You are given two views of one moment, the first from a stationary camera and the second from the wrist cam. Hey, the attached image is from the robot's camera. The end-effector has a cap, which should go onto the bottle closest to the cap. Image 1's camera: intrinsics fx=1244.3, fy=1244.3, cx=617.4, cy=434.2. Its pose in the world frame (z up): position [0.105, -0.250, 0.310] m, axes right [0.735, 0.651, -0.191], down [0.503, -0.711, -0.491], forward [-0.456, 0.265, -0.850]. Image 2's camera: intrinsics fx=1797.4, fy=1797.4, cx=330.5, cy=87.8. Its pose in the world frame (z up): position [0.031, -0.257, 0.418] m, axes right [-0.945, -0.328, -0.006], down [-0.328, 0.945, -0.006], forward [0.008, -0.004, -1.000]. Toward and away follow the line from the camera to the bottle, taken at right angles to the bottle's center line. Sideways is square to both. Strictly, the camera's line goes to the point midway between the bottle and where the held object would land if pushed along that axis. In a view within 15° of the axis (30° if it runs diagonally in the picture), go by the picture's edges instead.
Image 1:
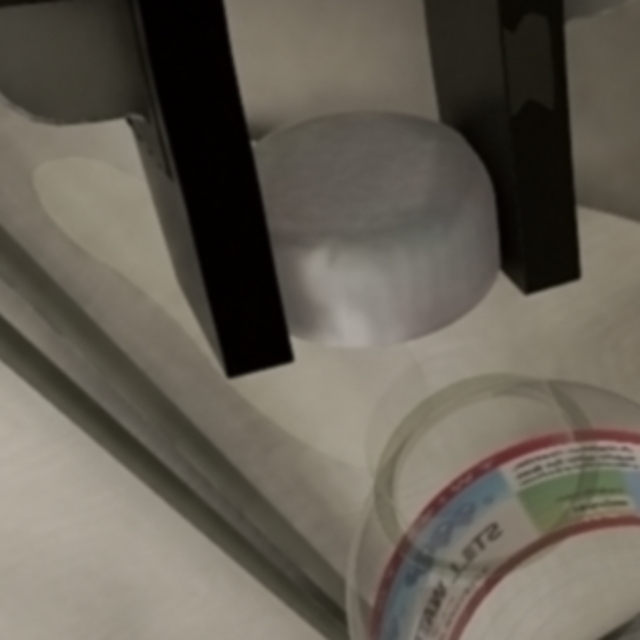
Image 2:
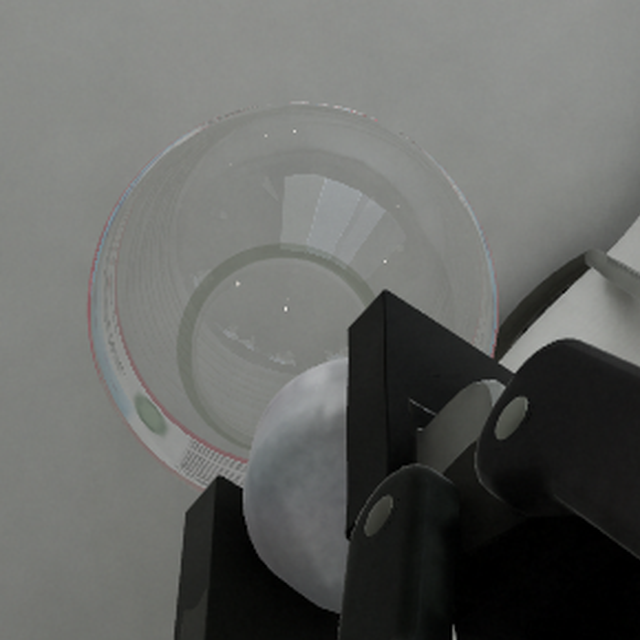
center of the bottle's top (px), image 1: (458, 427)
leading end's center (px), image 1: (370, 265)
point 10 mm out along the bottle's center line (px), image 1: (430, 380)
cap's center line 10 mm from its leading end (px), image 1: (360, 188)
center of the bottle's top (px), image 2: (280, 361)
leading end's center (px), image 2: (373, 463)
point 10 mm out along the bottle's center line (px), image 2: (277, 374)
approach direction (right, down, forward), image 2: [0.01, 0.01, 1.00]
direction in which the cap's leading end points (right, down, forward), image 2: [0.10, -0.32, 0.94]
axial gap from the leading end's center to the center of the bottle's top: 14 mm
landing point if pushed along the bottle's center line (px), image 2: (371, 440)
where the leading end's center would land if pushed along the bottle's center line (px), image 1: (412, 336)

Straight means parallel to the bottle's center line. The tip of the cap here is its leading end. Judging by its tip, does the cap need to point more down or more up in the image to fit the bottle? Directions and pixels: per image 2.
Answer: down

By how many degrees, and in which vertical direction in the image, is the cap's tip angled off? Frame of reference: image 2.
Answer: 19° up

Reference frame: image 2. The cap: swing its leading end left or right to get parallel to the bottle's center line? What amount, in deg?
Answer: 6° left

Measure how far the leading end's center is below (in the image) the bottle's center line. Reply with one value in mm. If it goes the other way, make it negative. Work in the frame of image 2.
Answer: 10

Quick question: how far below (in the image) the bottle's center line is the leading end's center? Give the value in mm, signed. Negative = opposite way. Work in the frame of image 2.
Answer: 10
